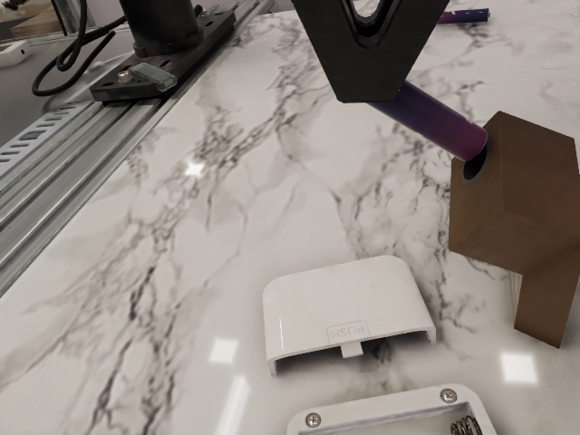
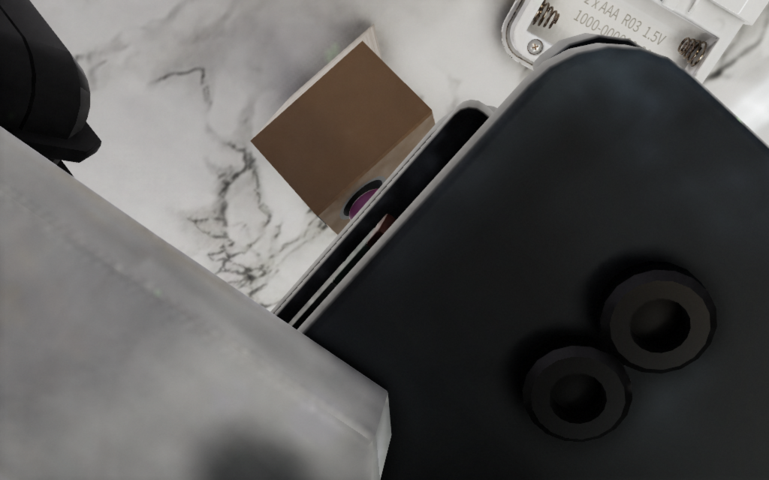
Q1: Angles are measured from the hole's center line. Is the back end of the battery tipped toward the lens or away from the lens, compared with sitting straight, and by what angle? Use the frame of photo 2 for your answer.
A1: Toward the lens, 11°

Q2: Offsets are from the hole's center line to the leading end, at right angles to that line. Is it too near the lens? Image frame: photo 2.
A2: Yes

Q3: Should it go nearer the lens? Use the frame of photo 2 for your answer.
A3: No

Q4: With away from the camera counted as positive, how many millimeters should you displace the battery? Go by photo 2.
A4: 4.8 mm
